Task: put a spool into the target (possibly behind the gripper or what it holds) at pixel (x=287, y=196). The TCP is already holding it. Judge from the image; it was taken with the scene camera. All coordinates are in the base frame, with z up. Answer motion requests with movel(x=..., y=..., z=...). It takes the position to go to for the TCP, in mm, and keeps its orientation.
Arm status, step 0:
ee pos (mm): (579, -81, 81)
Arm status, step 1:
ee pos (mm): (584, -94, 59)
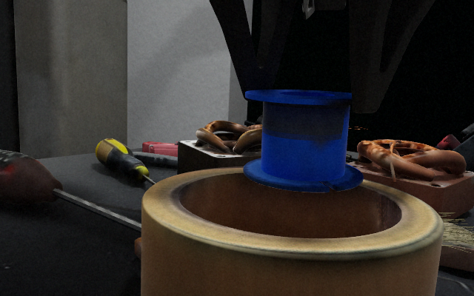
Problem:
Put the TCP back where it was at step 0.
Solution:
movel(x=579, y=-81, z=81)

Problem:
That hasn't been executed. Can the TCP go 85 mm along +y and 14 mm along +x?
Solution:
movel(x=598, y=-9, z=59)
